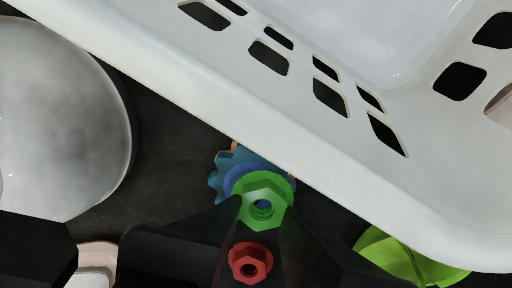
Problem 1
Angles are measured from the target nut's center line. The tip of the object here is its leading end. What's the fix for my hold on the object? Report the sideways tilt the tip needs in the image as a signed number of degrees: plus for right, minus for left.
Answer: 3°
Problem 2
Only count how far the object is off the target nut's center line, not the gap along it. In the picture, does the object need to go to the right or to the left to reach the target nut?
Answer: It needs to go to the left.
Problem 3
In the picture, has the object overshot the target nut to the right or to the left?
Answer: It has overshot to the right.
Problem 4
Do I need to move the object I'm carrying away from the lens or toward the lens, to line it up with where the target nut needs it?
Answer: I need to move it away from the lens.
